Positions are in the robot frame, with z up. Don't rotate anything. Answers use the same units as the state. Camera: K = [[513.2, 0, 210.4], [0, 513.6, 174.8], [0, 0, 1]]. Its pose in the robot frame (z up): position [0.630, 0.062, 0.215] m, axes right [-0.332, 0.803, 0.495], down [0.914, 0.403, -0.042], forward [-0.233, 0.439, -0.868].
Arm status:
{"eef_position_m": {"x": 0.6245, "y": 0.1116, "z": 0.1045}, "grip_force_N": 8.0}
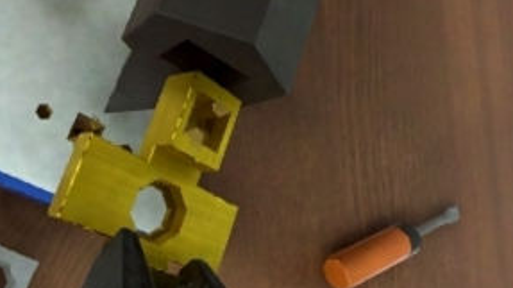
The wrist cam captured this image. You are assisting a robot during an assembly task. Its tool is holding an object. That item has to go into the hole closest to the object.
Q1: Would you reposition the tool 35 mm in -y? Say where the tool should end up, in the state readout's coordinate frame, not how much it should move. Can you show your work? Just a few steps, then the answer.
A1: Now at {"x": 0.6245, "y": 0.1116, "z": 0.1045}
Move by {"x": 0.0000, "y": -0.0350, "z": 0.0000}
x: 0.6245 + 0.0000 = 0.6245
y: 0.1116 - 0.0350 = 0.0766
z: 0.1045 + 0.0000 = 0.1045
Answer: {"x": 0.6245, "y": 0.0766, "z": 0.1045}
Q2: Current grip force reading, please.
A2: 8.0 N
